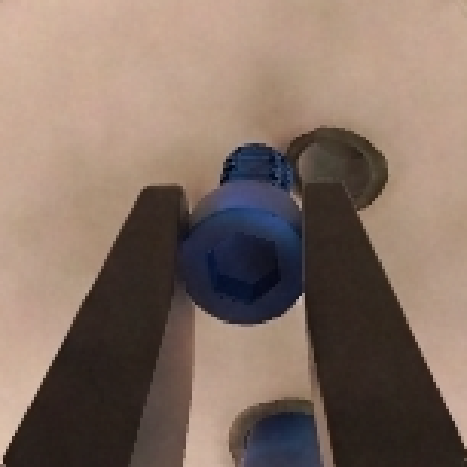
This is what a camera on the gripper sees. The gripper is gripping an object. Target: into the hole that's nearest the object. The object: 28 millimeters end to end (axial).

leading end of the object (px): [257, 175]
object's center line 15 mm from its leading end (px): [251, 219]
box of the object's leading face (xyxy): [222, 141, 291, 207]
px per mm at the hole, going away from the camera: 6.9
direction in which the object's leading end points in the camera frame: [0.07, -0.33, 0.94]
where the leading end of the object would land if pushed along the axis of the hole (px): [264, 156]
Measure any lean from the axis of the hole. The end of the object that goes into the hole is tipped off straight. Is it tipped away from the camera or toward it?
away
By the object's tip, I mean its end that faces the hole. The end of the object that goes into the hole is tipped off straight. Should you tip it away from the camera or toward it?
toward
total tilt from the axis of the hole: 19 deg
